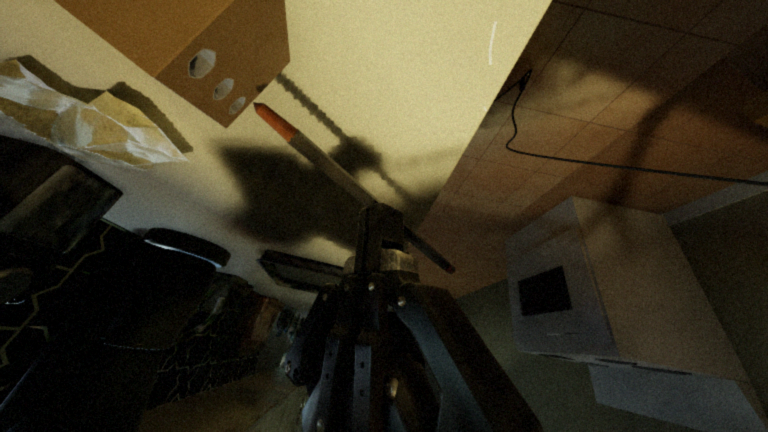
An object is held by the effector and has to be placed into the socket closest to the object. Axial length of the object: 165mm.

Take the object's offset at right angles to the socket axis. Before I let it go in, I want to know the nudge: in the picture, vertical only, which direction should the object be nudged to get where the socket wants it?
Down
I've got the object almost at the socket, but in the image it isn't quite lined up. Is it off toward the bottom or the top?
top
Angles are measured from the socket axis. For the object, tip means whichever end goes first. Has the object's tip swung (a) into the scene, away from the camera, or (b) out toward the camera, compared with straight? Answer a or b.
b
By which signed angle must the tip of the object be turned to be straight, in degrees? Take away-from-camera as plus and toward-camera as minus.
+13°
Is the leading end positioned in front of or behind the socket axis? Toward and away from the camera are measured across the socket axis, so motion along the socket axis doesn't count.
behind
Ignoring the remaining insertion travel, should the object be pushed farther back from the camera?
No.
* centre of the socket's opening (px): (223, 89)
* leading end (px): (252, 102)
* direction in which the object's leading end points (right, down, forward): [-0.64, -0.54, -0.55]
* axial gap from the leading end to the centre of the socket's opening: 8.1 mm
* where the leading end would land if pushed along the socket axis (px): (233, 85)
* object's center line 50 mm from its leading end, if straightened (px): (348, 185)
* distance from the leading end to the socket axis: 5.2 mm
